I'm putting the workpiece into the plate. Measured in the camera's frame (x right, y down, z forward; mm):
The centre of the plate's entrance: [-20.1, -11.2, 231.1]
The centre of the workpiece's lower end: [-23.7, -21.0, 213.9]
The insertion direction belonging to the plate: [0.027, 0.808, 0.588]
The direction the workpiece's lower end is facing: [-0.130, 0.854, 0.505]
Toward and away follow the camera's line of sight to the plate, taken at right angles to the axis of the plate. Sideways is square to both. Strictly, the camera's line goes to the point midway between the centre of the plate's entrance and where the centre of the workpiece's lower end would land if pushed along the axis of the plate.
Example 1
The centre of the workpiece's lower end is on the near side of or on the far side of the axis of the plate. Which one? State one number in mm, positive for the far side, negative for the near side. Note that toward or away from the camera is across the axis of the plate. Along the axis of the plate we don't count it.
-7.6
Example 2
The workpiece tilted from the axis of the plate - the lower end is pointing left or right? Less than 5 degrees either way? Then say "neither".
left
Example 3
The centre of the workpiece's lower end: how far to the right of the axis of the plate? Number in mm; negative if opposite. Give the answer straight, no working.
-4.1
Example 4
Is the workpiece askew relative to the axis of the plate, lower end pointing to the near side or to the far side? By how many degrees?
near side, 4 degrees
